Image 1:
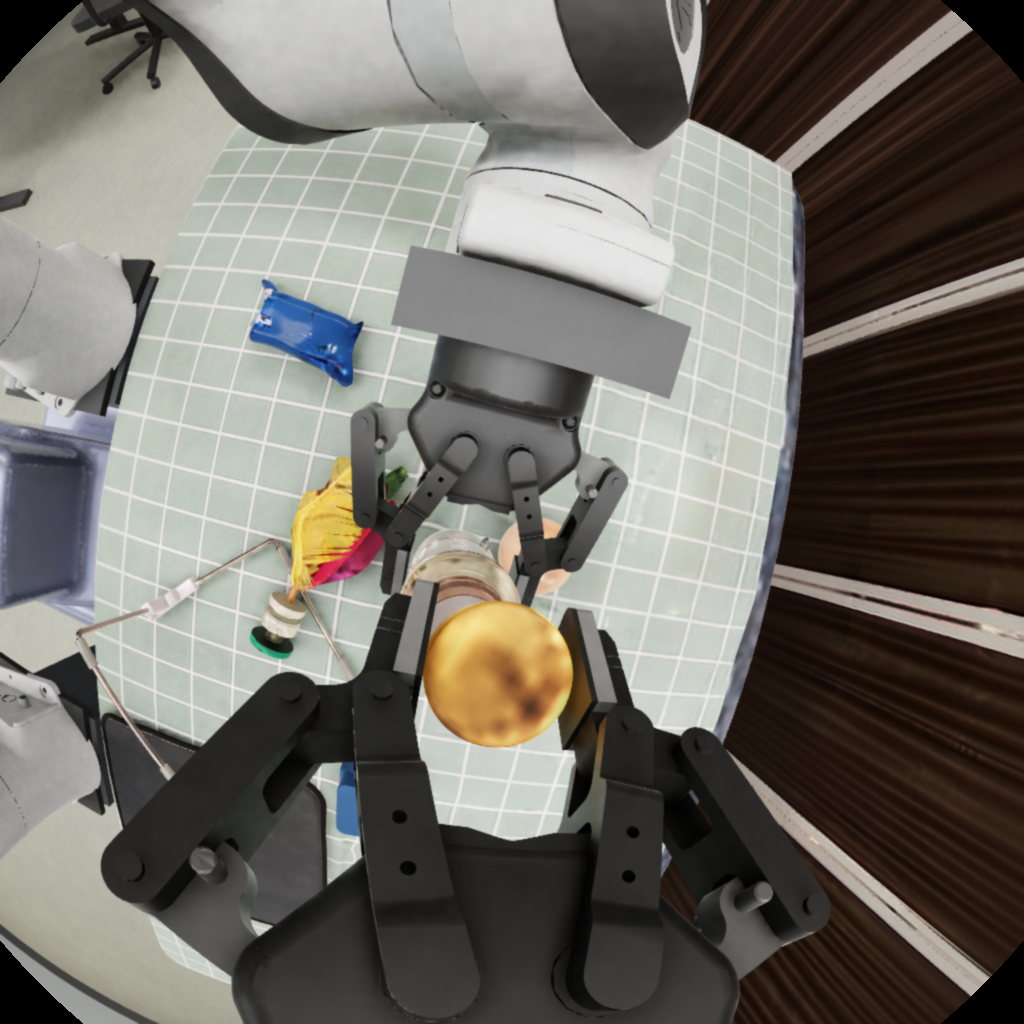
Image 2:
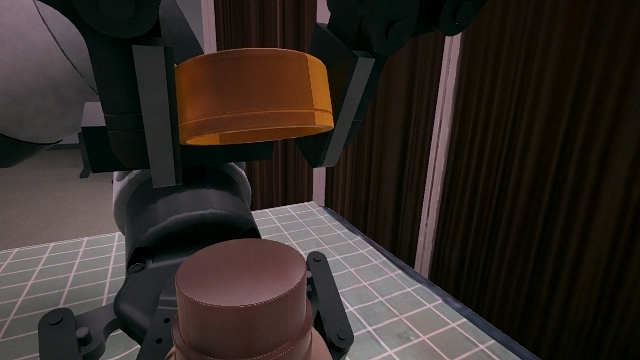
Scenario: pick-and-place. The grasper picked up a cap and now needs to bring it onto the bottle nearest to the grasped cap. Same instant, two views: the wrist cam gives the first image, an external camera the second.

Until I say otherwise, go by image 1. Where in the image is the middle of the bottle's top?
(463, 640)

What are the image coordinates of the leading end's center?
(492, 669)

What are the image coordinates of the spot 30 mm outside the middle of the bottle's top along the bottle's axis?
(467, 671)

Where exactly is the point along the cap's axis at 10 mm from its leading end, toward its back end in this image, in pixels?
(497, 673)

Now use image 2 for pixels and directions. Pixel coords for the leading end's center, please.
(258, 136)

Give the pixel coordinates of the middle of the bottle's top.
(243, 265)

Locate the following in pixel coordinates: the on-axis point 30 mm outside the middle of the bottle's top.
(239, 158)

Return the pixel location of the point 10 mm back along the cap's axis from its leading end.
(253, 98)

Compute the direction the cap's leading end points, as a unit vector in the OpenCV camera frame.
[0.11, 0.99, 0.07]

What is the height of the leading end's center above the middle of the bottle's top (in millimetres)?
34.4

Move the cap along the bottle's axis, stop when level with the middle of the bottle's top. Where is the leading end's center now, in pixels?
(261, 254)

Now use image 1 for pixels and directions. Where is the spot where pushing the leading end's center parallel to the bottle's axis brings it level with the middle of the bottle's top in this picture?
(482, 634)

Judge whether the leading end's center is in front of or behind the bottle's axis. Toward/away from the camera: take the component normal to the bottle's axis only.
In front

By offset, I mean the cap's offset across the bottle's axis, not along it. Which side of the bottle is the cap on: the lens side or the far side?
the lens side

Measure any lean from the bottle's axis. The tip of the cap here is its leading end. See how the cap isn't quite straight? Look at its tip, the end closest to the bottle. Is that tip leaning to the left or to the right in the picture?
Left

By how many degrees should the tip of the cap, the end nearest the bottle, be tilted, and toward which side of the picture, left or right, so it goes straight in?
4.6° to the right

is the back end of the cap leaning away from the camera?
no

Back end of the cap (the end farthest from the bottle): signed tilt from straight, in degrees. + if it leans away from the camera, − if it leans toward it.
-14.3°

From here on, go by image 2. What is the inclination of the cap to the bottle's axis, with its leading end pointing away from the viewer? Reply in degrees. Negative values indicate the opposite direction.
-14.2

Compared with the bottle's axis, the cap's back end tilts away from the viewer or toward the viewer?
Away
